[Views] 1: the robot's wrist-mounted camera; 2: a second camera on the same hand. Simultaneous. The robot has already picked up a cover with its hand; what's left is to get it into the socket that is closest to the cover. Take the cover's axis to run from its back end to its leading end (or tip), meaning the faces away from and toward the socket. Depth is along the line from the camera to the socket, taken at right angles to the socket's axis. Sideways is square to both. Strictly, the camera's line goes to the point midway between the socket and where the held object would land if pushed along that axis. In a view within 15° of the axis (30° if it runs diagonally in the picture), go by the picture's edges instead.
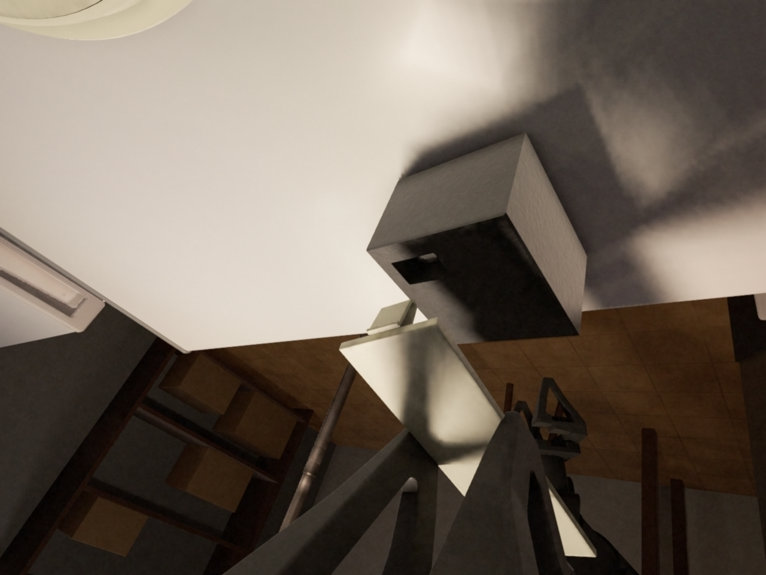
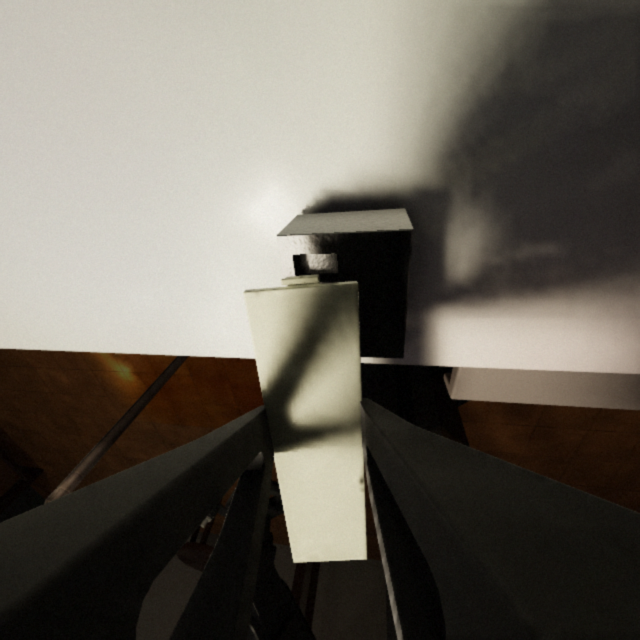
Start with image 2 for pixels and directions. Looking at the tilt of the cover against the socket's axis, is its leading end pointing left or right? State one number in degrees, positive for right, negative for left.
-4
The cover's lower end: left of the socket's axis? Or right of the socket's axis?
left
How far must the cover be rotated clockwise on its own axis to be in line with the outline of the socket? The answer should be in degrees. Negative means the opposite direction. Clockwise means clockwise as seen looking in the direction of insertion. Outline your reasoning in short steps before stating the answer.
Across its leading end, its midline runs from (287, 281) to (319, 279)
Matched to the socket, that would run from (287, 281) to (319, 279)
So it's rolled about 0°
Answer: 0
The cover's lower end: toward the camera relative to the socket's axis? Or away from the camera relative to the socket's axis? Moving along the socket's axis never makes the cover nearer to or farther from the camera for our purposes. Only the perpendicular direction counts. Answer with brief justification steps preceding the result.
Image 2: leading end at (303, 280), socket at (315, 268)
Image 1: leading end at (400, 305), socket at (421, 270)
Let g be the gap along the axis, d the offset away from image 2's camera, and s the offset to the right in image 2
s ≈ -1.8 mm
In image 2 it looks 4.6 mm out along the axis: 0.41 g + 0.91 d + 0.02 s = 4.6
In image 1 it looks 10.5 mm out along the axis: 0.8 g + 0.58 d - 0.16 s = 10.5
Solving: g = 13.5 mm, d = -1.0 mm
Answer: toward
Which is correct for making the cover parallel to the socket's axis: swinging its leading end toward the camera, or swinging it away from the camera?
toward
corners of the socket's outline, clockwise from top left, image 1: (390, 263), (434, 253), (452, 277), (409, 285)
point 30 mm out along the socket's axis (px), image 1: (387, 364)
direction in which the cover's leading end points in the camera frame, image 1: [0.27, -0.63, 0.73]
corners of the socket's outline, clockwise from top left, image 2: (292, 254), (337, 253), (338, 282), (296, 282)
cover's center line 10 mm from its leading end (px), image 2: (301, 289)
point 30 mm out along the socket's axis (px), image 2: (294, 314)
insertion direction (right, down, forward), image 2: [0.16, -0.52, 0.84]
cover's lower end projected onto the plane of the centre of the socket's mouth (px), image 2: (312, 263)
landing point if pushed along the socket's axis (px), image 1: (414, 266)
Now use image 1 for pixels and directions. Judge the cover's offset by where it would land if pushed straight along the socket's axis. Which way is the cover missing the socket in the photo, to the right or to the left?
It's missing it to the left.
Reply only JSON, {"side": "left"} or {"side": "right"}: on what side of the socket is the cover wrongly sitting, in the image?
{"side": "left"}
